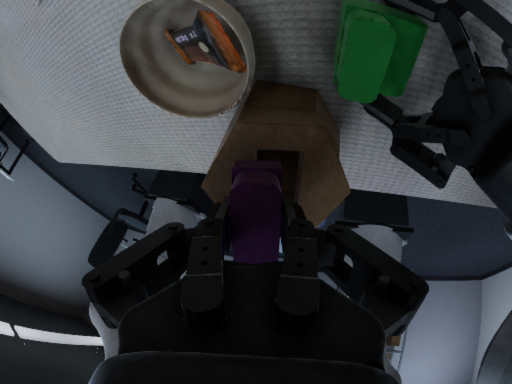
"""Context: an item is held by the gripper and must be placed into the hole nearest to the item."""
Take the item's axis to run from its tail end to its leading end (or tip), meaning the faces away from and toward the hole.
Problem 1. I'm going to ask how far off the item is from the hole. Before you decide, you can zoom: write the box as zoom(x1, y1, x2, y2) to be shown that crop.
zoom(150, 120, 350, 320)
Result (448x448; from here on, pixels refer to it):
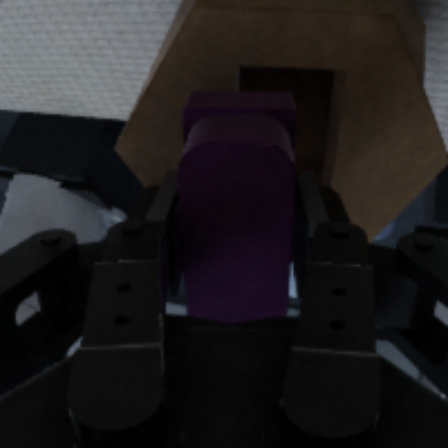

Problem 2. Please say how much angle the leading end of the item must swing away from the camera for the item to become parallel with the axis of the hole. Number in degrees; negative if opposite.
-11

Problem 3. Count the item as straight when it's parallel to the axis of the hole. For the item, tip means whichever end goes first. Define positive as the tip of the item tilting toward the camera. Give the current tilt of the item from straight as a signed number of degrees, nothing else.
-11

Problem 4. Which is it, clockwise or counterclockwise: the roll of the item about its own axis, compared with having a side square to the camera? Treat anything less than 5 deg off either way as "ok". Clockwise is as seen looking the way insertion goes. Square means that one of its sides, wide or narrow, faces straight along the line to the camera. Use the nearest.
ok

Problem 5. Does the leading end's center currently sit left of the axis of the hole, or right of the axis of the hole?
Left

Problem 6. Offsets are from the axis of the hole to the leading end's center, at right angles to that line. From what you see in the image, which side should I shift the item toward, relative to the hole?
The right

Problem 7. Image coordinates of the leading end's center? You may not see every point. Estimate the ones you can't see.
(240, 185)

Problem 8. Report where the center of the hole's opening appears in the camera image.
(285, 155)

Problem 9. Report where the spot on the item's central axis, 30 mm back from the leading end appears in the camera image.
(237, 233)

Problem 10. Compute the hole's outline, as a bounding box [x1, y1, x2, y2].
[234, 65, 347, 228]

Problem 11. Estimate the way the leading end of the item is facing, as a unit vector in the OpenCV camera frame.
[0.03, -0.39, 0.92]

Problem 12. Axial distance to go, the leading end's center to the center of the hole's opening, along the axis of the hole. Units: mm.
17.3 mm

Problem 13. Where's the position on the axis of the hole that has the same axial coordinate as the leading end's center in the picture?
(287, 185)

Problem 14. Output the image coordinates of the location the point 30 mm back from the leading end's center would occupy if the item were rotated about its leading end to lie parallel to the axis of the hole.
(235, 250)

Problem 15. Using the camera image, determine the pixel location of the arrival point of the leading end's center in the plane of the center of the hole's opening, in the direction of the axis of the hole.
(242, 155)

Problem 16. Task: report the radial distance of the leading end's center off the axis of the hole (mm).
15.0 mm
